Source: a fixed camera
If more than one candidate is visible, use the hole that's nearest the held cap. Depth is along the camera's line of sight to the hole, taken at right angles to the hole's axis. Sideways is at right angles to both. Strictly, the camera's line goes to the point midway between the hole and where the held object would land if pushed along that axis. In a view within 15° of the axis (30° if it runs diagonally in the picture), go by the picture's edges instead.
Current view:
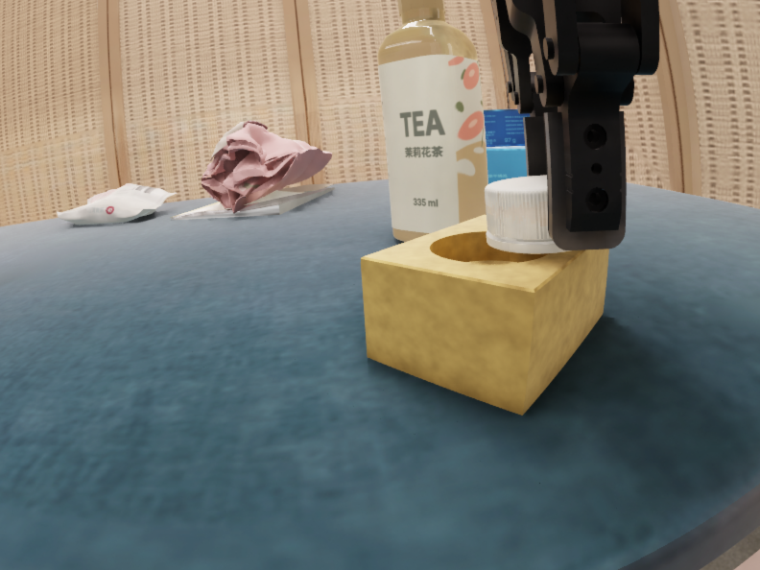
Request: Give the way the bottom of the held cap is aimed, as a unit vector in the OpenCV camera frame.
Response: [0.15, 0.97, 0.20]
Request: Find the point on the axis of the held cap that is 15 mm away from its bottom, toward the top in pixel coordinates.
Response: (539, 192)
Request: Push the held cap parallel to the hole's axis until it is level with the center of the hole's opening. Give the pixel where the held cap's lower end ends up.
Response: (541, 242)
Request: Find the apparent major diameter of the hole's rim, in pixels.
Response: 124 px
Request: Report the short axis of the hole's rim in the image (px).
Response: 32 px
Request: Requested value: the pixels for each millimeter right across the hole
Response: 3.0
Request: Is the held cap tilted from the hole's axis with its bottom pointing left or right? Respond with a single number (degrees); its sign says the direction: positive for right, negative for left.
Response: 4
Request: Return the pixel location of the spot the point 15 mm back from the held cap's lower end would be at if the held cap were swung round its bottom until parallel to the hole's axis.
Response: (542, 192)
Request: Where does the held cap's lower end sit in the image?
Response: (542, 237)
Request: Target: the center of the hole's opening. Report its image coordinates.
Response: (492, 245)
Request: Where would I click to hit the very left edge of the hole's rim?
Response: (430, 244)
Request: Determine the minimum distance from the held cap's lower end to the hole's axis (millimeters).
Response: 17.5 mm
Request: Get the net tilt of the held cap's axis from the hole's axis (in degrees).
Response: 4 degrees
